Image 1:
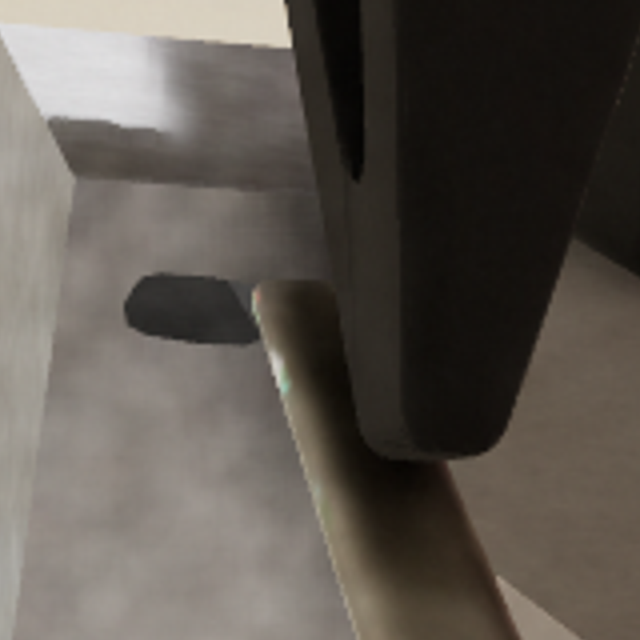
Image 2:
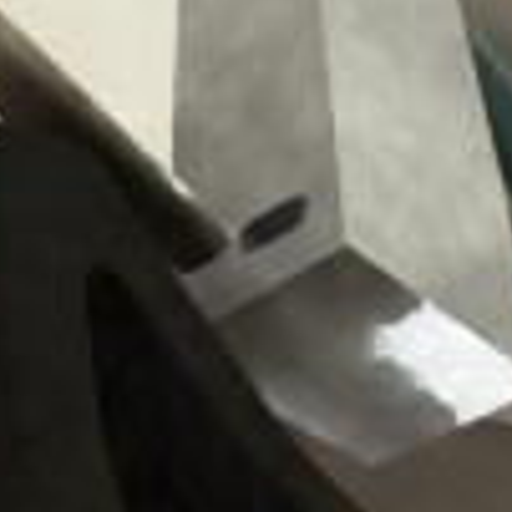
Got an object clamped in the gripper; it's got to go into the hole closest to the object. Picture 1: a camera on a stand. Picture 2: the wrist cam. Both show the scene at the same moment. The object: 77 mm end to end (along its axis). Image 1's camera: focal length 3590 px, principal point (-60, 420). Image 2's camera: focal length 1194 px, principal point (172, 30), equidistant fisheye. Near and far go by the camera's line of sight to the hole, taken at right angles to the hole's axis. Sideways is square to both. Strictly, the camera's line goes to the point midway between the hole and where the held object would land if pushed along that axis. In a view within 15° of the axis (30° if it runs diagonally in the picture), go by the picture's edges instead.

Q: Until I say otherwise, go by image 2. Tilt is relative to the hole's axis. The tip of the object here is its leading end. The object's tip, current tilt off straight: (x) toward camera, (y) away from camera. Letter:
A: x
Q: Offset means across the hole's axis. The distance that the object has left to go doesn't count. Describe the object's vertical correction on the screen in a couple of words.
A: Move it up
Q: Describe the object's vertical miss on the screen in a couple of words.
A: Too far down
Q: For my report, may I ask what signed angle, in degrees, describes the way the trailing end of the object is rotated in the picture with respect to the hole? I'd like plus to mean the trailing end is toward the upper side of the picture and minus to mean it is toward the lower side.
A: +6°
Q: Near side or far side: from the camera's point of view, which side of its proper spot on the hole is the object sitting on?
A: Far side
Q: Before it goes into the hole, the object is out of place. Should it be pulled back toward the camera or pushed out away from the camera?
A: Pulled back
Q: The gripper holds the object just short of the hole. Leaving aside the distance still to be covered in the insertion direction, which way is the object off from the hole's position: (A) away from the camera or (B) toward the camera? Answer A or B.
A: A
